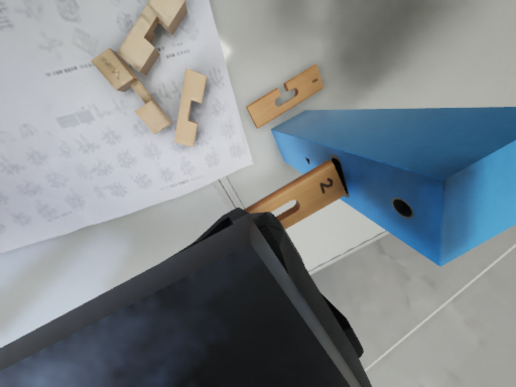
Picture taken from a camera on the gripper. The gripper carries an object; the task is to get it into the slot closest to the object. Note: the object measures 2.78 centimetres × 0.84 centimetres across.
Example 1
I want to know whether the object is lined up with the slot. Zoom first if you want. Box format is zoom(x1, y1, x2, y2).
zoom(280, 120, 390, 230)
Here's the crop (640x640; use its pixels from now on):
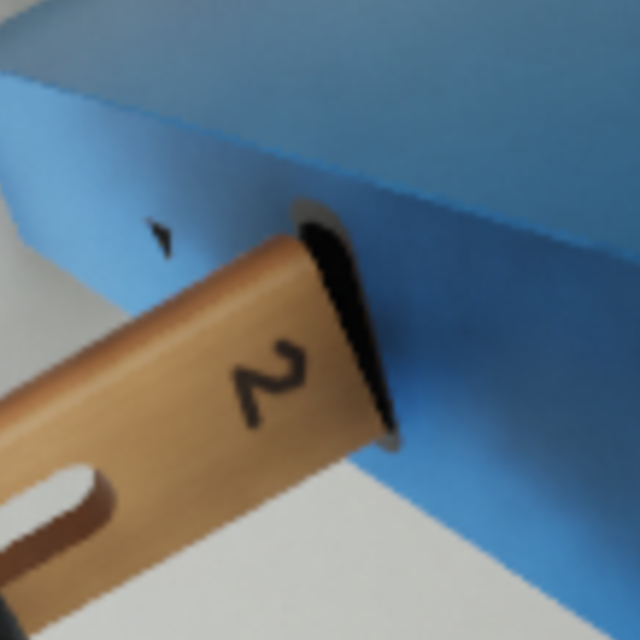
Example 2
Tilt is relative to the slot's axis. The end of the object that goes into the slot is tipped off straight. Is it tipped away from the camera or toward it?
toward
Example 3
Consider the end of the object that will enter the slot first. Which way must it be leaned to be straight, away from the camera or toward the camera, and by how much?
Away from the camera, 5°
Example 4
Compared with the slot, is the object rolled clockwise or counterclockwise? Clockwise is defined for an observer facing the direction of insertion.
Counterclockwise
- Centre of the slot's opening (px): [347, 330]
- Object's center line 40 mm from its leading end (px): [31, 510]
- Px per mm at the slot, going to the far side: 3.8
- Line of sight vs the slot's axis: 66 degrees
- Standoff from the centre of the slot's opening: 2.2 mm
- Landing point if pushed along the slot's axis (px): [346, 328]
